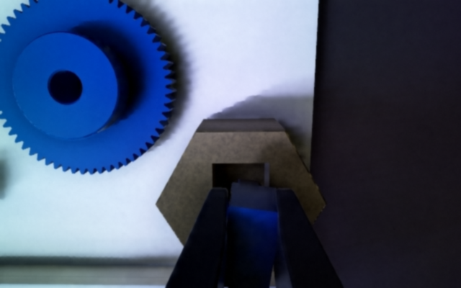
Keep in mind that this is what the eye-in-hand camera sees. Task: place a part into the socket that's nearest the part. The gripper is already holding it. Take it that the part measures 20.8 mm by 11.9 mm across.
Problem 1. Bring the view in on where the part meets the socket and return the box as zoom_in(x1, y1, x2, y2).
zoom_in(190, 120, 350, 280)
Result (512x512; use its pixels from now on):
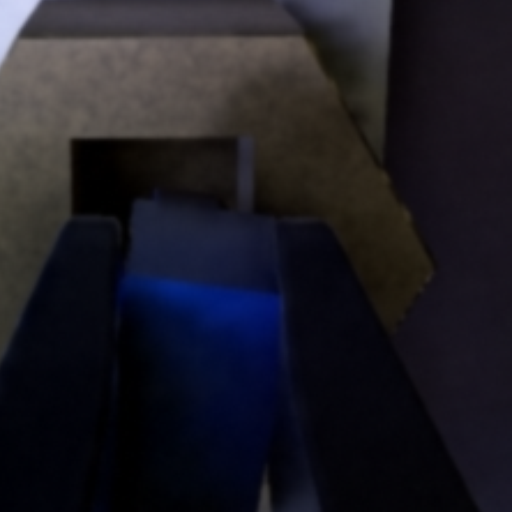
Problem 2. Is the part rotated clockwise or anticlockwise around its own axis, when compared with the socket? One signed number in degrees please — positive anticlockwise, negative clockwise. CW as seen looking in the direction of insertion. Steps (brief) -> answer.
Across its leading end, its midline runs from (144, 267) to (226, 278)
Matched to the socket, that would run from (144, 272) to (227, 272)
So it's rolled about 8° clockwise
So: -8
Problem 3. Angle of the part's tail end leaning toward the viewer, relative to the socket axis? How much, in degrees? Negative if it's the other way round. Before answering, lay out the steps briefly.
Leading end at (185, 272)
20 mm back along its center line: (189, 377)
If it were straight, that would be at (196, 368)
The difference has a component of 8.1 px away from the viewer
At about 12.01 px/mm, that's 8.1 / 12.01 = 0.7 mm
Its tail end leans asin(0.7 / 20) = 2° that way, so its leading end points toward the viewer
So: -2
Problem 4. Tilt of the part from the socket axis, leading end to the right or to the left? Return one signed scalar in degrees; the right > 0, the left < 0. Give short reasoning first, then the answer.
Leading end at (185, 272)
20 mm back along its center line: (189, 377)
If it were straight, that would be at (196, 368)
The difference has a component of 8.1 px to the left
At about 12.96 px/mm, that's 8.1 / 12.96 = 0.6 mm
Its tail end leans asin(0.6 / 20) = 2° that way, so its leading end points to the right
So: 2
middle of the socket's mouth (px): (162, 269)
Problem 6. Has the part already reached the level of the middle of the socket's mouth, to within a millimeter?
yes
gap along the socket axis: 0.7 mm
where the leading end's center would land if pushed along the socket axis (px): (185, 270)
